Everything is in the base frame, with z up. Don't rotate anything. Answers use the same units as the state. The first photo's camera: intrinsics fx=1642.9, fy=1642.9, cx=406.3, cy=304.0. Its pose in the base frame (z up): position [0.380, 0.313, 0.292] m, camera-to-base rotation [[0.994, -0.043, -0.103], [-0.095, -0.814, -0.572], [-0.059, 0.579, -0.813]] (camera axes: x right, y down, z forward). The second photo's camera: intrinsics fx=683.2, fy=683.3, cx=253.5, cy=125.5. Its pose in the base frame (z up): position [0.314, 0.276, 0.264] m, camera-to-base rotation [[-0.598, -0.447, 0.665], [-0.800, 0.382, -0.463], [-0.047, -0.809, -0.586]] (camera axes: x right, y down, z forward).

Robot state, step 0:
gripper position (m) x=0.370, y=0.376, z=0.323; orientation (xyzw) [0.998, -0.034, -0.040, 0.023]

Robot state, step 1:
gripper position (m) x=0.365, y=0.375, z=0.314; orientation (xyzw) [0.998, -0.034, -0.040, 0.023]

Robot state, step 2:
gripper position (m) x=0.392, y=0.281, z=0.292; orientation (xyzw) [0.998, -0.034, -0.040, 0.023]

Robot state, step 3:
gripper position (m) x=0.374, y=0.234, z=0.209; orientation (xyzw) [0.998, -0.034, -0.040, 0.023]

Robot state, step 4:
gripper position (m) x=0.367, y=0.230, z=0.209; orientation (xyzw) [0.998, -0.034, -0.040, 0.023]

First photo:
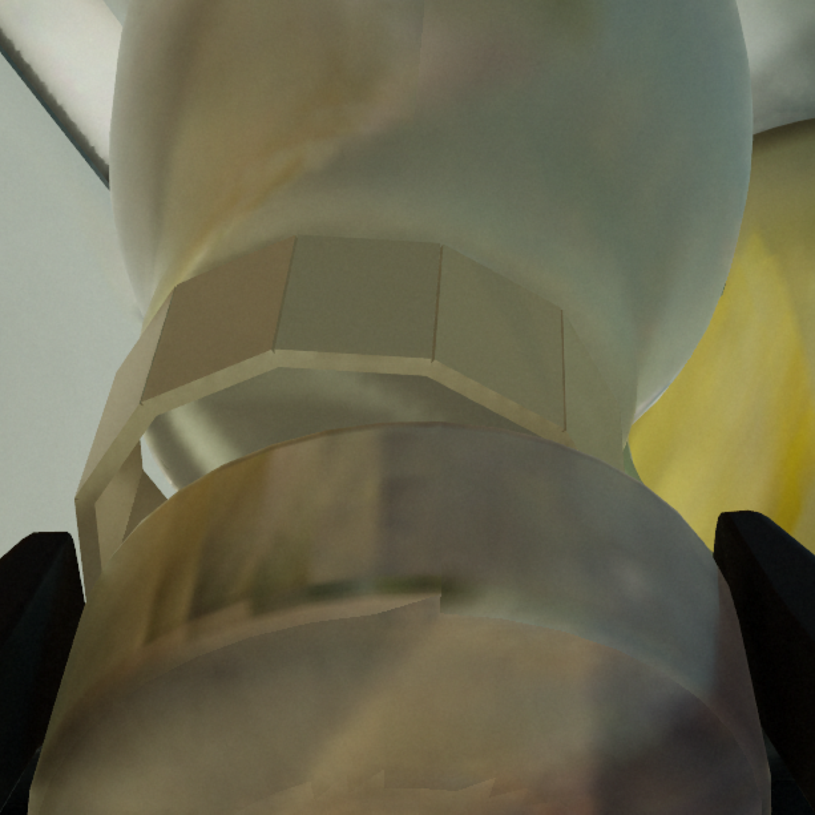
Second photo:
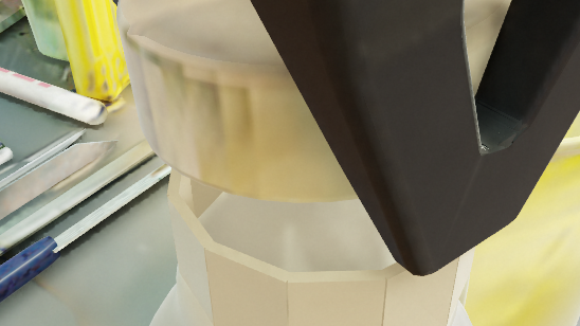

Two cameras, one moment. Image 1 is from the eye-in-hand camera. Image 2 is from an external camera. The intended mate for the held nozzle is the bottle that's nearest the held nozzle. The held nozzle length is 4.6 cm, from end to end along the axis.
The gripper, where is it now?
x=0.367, y=0.230, z=0.209
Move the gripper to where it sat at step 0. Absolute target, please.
x=0.370, y=0.376, z=0.323
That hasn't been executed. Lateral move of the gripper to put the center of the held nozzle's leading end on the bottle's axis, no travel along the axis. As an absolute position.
x=0.363, y=0.232, z=0.209
